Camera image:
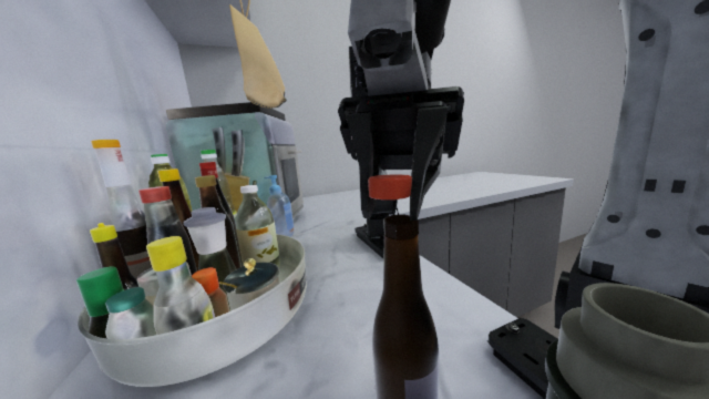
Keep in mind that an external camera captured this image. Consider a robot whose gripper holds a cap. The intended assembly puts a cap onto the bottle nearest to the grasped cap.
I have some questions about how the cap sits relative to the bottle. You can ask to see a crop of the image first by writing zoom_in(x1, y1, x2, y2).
zoom_in(320, 150, 440, 270)
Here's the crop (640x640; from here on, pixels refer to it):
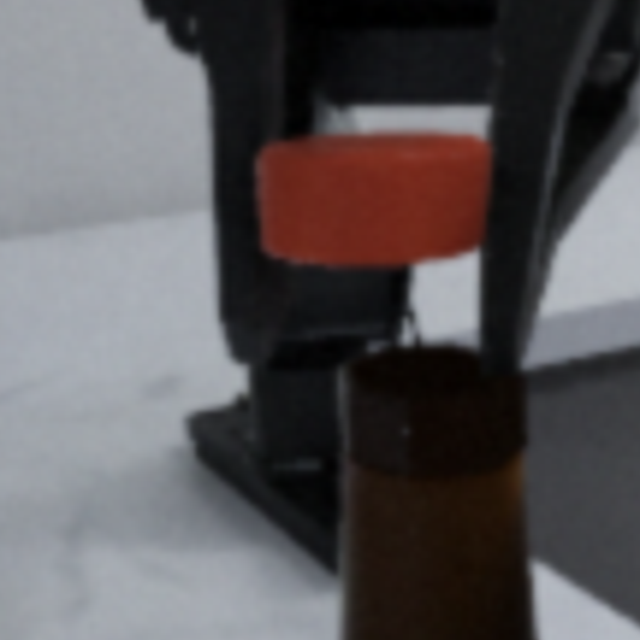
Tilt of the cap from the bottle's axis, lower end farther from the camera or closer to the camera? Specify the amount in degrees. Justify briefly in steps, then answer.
If it were straight, the cap would be seen about 78° from end-on
It's seen about 79° from end-on
Its back end leans 79 - 78 = 1° farther from the camera, so its lower end points closer to the camera
Final answer: Closer, 1 degree
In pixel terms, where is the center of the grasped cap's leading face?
(373, 246)
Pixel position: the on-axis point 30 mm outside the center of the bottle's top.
(421, 150)
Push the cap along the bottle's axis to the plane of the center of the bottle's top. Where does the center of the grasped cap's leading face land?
(379, 367)
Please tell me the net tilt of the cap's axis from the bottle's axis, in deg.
2 degrees
